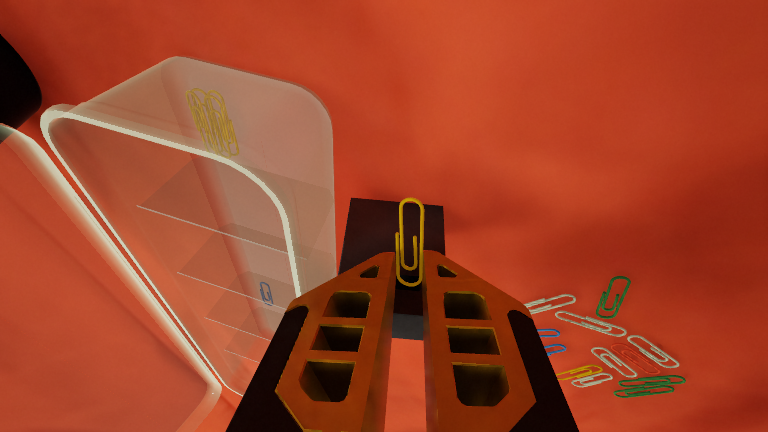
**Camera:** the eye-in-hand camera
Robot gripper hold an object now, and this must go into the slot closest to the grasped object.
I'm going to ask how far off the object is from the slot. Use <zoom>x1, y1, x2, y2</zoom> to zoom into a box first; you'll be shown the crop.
<zoom>310, 200, 490, 380</zoom>
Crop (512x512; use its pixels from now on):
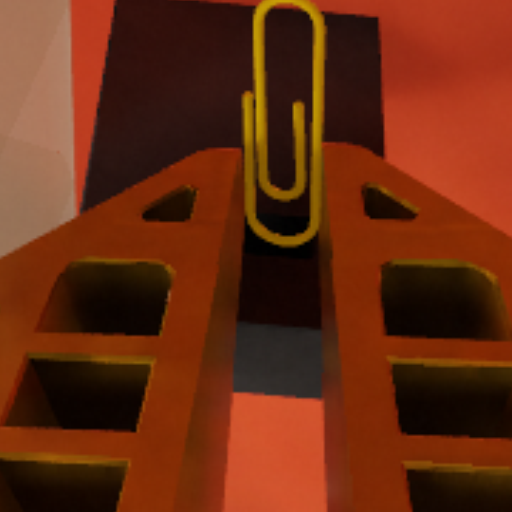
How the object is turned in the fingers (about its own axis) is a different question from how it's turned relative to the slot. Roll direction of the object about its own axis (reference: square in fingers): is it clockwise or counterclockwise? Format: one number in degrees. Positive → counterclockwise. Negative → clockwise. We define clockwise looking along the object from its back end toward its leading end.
-10.1
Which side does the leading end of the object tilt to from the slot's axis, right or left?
Right
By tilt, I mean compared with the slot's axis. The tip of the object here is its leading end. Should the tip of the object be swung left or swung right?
It should be swung left.
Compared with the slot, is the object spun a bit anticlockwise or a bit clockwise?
clockwise
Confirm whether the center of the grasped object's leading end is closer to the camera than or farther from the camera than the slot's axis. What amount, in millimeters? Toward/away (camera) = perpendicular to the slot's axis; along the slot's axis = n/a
8 mm closer
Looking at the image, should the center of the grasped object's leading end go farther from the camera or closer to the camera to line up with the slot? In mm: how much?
8 mm farther
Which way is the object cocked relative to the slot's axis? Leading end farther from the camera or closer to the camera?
Closer
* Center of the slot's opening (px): (264, 234)
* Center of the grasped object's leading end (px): (282, 244)
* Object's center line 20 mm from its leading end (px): (281, 109)
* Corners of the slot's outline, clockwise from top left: (212, 208), (318, 218), (318, 260), (208, 250)
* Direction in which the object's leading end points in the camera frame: [0.04, 0.84, 0.54]
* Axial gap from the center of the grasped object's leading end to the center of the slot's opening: 11 mm
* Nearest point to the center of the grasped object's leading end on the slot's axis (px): (273, 186)
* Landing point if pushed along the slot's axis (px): (272, 290)
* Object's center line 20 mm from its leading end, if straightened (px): (303, 147)
